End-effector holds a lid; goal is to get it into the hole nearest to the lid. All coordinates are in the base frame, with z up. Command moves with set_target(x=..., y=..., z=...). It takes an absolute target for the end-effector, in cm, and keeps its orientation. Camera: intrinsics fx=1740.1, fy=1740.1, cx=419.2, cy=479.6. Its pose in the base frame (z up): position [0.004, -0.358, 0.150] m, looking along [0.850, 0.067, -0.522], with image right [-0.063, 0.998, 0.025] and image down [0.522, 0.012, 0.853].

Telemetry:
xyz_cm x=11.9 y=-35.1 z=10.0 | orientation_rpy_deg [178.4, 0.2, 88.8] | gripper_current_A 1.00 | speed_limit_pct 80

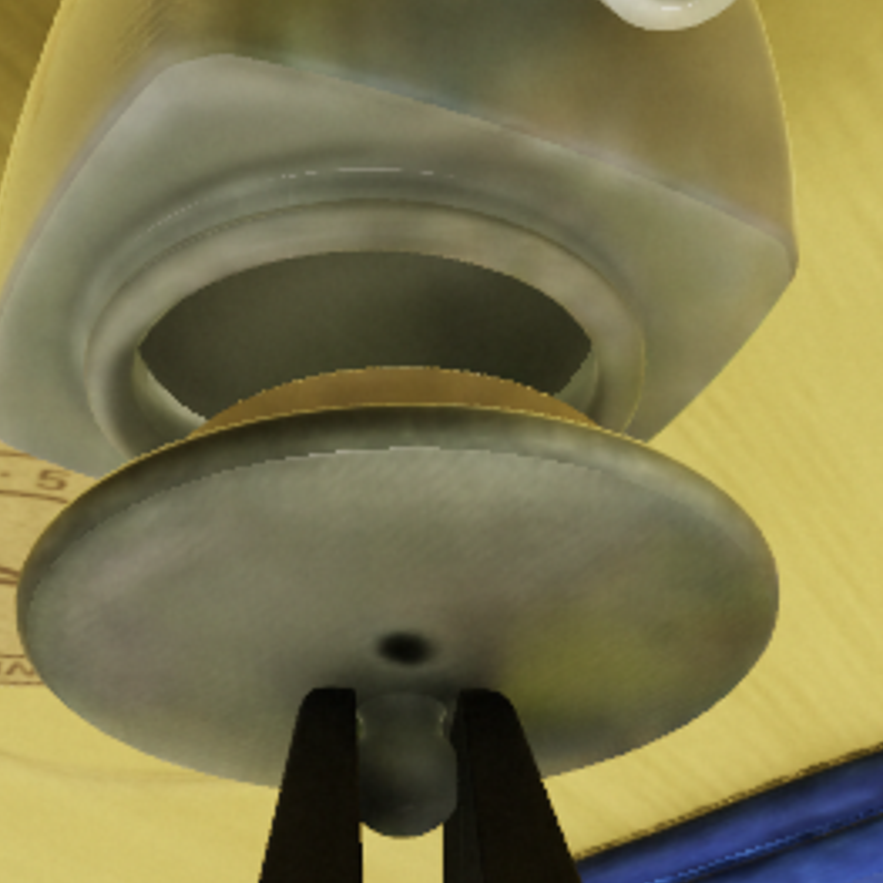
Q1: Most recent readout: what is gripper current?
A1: 1.00 A
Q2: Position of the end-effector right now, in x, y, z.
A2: x=11.9 y=-35.1 z=10.0
